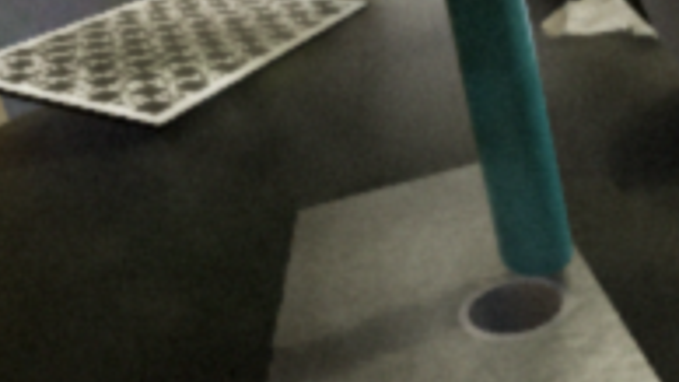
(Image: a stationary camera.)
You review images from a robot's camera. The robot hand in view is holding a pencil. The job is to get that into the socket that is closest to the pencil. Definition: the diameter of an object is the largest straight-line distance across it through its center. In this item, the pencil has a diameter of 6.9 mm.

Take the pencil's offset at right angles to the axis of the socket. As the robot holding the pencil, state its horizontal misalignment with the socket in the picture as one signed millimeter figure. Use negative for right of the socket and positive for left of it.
-3 mm

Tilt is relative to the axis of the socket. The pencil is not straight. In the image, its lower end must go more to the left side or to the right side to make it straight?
right

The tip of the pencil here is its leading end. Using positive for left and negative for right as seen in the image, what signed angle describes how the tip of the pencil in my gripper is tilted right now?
5°

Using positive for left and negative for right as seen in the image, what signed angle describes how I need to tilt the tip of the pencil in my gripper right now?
-5°

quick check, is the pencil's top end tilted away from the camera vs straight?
no

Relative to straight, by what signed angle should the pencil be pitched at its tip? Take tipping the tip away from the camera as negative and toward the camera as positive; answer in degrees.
+4°

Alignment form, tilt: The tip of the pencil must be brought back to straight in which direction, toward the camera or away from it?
The tip must be brought back 4° toward the camera.

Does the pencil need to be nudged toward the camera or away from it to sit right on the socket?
Toward it
